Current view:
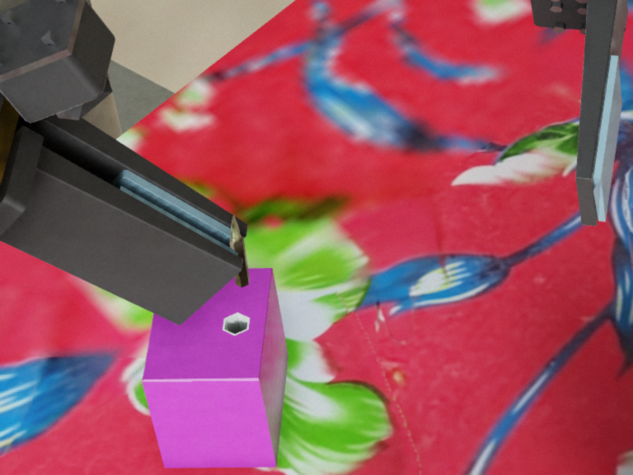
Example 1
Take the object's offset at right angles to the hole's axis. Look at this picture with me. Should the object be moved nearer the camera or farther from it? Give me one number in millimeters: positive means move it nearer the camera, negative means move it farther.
-0.9 mm
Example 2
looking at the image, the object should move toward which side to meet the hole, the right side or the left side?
the left side
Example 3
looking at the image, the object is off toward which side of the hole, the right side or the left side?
the right side
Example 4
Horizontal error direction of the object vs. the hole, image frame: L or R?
R
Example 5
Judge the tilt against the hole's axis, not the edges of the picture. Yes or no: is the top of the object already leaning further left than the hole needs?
no
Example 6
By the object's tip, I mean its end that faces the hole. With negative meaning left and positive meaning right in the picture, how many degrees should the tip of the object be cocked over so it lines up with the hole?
2°
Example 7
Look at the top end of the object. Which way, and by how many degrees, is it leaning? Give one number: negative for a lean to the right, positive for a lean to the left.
-2°
